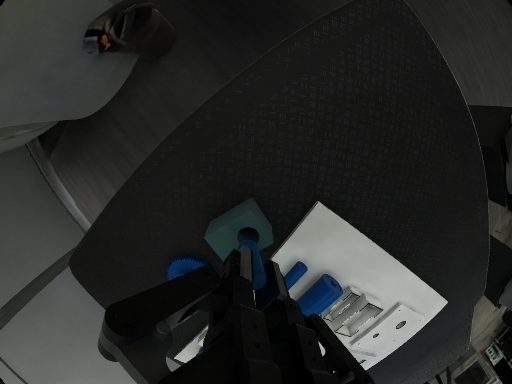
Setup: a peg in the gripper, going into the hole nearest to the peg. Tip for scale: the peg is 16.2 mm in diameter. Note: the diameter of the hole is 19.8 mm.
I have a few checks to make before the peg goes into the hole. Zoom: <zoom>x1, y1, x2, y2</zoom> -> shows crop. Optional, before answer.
<zoom>200, 180, 300, 280</zoom>
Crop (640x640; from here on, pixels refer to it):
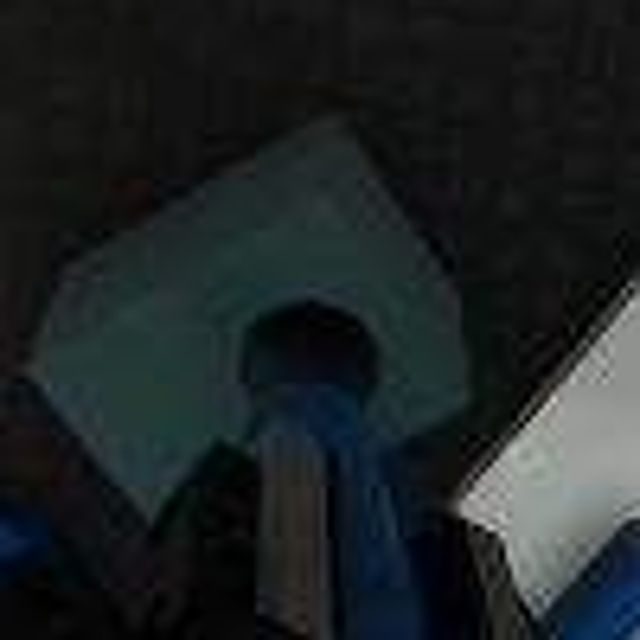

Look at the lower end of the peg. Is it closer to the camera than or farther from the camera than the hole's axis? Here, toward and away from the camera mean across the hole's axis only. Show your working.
Leading end at (304,435), hole at (308,365)
Gap along the axis ≈ 11.8 mm
Pushed straight in, it lands at (308,390)
Its miss has a component of 24.6 px farther from the camera
Scale that way ≈ 6.24 px/mm
Offset = 24.6 / 6.24 = 3.9 mm
Final answer: Farther
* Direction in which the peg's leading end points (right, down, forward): [-0.12, -0.19, 0.97]
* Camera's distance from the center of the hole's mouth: 19.3 cm
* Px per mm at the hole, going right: 7.3
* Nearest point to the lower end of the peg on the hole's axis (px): (305,410)
